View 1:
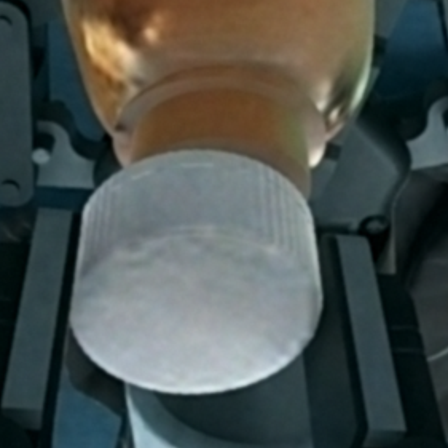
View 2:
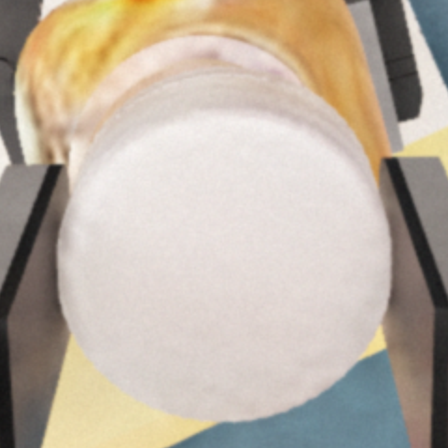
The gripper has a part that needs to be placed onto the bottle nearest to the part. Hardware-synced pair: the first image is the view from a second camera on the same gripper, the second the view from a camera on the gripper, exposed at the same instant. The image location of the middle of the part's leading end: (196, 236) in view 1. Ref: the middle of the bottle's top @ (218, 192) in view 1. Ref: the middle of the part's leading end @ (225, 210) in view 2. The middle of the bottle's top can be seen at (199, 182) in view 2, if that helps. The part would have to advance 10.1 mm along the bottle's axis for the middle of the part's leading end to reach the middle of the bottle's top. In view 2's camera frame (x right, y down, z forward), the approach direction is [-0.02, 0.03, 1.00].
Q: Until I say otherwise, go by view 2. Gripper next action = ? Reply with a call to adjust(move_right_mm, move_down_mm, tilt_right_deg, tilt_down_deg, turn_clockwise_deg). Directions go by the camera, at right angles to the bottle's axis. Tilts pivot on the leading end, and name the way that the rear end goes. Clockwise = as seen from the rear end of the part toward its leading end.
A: adjust(-3.8, -1.7, -1, -13, 0)
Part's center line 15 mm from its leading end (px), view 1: (196, 308)
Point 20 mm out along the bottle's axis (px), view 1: (217, 297)
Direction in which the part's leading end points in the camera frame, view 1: [-0.07, -0.57, 0.82]
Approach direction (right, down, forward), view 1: [-0.04, -0.74, 0.67]
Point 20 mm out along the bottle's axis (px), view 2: (192, 214)
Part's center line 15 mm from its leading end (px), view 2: (225, 266)
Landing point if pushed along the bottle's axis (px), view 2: (227, 195)
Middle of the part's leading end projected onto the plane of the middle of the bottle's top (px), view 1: (198, 184)
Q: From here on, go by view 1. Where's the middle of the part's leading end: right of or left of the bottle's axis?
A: Left
